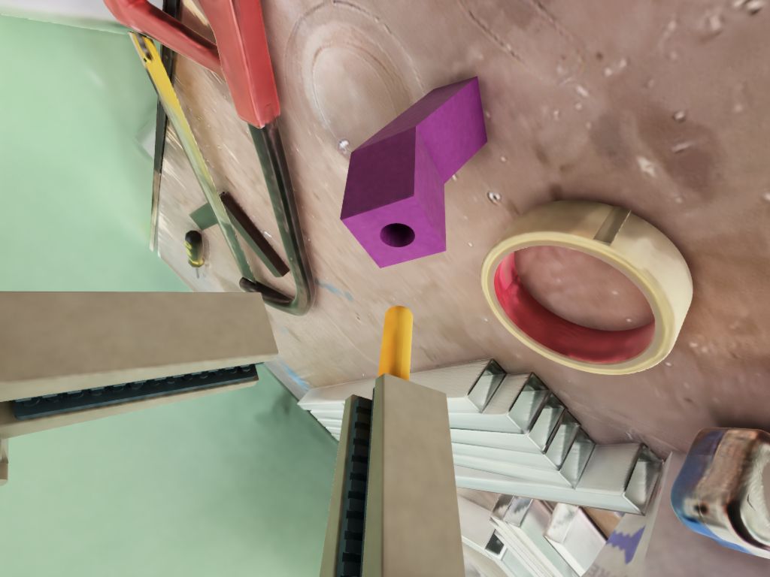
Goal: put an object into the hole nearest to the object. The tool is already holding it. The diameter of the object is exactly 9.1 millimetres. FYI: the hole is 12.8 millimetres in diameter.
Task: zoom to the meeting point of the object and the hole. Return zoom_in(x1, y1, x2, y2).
zoom_in(240, 190, 500, 450)
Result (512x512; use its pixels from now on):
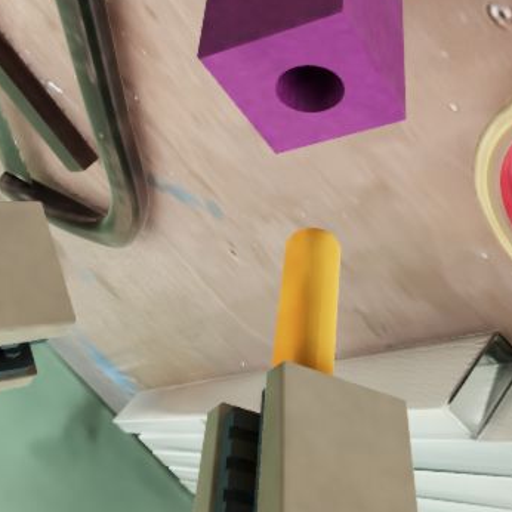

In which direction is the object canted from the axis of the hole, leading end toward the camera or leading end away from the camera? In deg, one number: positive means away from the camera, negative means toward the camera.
5.7

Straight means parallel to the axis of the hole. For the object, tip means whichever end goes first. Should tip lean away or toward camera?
toward

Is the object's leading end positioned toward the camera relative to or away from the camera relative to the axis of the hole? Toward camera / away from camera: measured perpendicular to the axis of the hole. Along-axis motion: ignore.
Away

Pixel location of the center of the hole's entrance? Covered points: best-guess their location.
(309, 89)

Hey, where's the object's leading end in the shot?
(313, 235)

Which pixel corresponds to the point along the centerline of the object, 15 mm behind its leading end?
(307, 312)

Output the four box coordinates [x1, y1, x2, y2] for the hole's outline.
[275, 65, 344, 112]

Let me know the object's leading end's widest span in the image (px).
47 px

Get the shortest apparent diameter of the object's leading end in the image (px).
29 px

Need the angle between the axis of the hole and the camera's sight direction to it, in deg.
47.8°

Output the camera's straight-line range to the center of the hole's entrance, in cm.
15.1 cm

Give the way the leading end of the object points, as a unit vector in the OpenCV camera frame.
[0.09, -0.76, 0.65]

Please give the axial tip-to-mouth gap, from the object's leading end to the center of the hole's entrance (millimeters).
29.7 mm

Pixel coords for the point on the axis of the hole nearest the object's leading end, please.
(302, 225)

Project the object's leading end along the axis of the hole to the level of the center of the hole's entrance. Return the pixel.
(320, 101)
